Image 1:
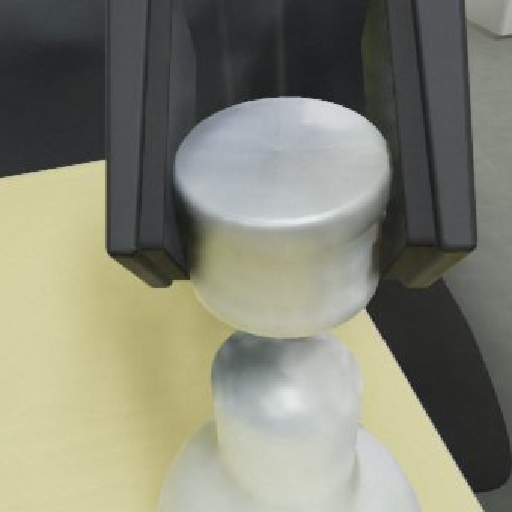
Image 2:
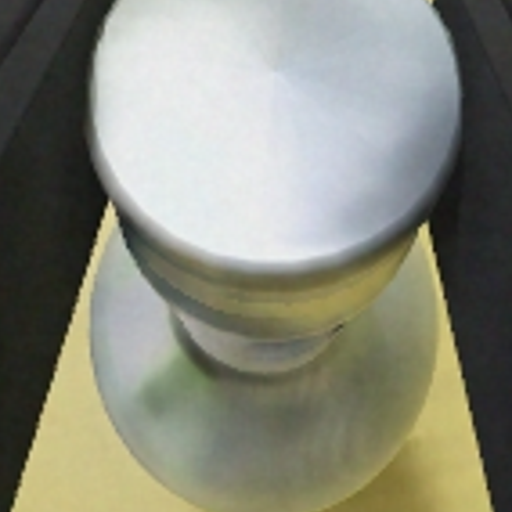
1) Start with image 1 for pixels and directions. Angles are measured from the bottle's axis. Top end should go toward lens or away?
away

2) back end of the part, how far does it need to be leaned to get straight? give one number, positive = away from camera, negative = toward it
+5°

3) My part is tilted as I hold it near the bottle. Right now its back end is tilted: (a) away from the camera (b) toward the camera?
b
